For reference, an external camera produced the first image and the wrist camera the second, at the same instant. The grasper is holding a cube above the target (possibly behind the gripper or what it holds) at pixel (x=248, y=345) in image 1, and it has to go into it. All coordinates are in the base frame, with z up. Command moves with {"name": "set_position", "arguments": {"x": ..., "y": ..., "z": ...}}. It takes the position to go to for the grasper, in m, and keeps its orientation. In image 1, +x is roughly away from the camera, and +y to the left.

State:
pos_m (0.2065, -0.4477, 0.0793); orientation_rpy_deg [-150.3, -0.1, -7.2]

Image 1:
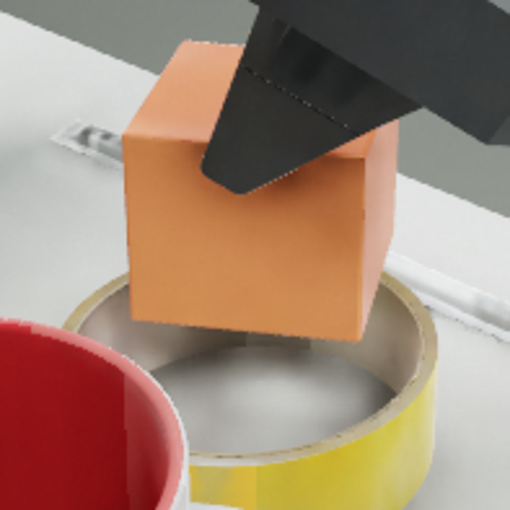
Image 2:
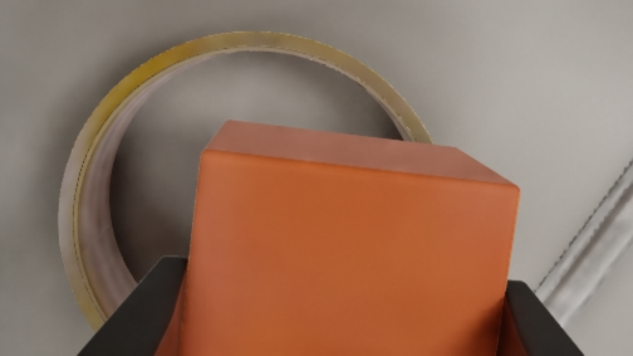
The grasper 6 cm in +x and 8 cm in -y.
{"name": "set_position", "arguments": {"x": 0.2665, "y": -0.5277, "z": 0.0793}}
